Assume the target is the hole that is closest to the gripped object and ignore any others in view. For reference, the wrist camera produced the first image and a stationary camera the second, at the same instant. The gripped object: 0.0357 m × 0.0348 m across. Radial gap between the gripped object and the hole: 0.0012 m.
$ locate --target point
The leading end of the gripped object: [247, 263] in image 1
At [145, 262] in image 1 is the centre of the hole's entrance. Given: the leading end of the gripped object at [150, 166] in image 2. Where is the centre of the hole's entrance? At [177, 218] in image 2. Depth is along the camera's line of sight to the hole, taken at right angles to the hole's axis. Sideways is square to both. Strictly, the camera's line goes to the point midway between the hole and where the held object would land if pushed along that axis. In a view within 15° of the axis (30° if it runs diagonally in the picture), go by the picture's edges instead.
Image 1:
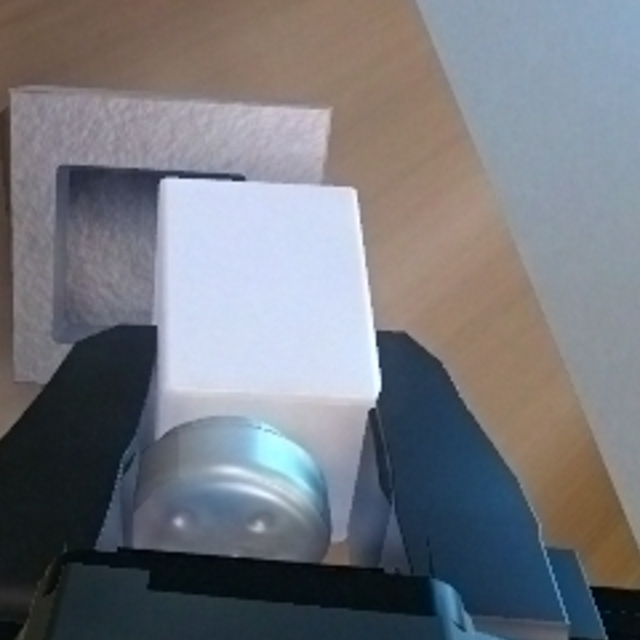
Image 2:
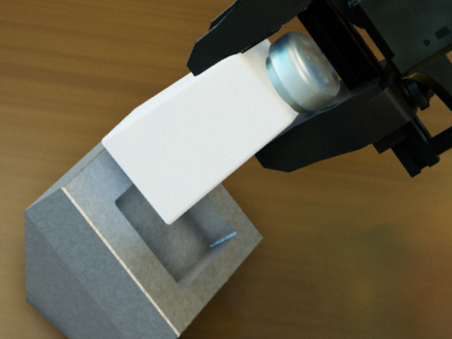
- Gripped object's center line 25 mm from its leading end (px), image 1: [250, 343]
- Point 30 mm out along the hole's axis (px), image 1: [127, 305]
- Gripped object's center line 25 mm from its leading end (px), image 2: [206, 125]
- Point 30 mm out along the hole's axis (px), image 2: [235, 185]
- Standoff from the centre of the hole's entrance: 0.8 cm
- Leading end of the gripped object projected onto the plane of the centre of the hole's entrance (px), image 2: [135, 175]
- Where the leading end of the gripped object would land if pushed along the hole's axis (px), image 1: [247, 254]

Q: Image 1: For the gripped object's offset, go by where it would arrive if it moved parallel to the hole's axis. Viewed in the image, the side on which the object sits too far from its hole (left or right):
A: Right

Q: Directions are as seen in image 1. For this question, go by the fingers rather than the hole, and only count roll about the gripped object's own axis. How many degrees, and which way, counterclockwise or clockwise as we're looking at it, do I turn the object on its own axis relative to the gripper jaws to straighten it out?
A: 2 degrees counterclockwise

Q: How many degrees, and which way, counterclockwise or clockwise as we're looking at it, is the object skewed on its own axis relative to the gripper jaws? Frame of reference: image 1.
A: 2 degrees clockwise

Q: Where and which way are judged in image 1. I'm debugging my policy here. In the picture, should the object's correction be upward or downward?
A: Downward

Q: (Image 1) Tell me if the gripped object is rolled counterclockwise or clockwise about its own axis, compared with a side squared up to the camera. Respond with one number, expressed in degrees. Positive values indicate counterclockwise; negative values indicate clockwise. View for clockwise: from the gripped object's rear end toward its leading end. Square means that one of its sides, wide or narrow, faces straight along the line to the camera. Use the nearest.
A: -6

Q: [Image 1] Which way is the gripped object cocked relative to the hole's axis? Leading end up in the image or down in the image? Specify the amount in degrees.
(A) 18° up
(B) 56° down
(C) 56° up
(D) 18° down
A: A

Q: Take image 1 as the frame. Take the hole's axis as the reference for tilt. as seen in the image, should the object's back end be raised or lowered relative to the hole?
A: it should be raised.

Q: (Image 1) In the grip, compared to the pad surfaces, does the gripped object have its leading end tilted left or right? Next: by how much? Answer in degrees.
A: 3° left

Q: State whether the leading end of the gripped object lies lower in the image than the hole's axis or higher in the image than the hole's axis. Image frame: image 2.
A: Higher

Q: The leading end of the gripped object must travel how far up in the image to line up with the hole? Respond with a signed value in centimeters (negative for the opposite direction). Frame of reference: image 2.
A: -1.9
